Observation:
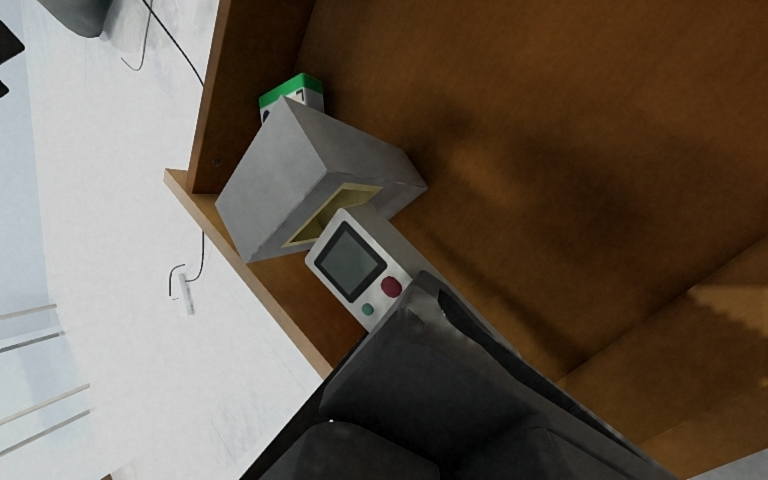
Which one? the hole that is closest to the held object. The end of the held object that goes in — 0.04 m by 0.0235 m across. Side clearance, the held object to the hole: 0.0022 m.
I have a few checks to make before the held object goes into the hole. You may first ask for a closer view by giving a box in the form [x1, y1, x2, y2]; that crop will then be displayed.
[270, 190, 490, 410]
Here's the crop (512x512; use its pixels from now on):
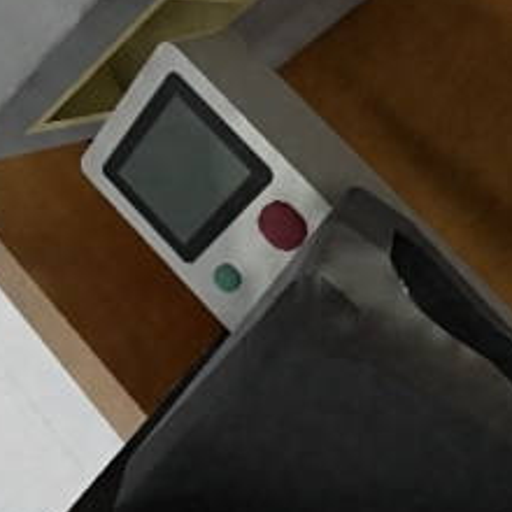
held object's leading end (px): [151, 93]
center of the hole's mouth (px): [146, 62]
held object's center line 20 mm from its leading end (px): [212, 156]
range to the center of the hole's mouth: 12.8 cm
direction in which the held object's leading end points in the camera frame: [-0.70, -0.71, 0.12]
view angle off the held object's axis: 73.1°
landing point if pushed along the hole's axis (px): [138, 71]
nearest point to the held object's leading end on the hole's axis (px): [159, 85]

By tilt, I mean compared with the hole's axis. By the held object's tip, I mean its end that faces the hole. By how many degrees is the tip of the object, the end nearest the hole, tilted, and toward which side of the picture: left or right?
13.1° to the left

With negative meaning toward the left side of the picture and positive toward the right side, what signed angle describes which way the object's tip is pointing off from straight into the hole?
-13.1°

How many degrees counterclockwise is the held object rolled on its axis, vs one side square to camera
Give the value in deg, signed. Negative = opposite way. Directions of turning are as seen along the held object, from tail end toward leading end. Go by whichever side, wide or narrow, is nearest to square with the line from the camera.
+35.8

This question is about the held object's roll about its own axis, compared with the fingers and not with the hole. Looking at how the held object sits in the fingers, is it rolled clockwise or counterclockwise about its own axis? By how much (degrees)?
7.8° counterclockwise

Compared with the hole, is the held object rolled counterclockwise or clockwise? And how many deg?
1.9° counterclockwise
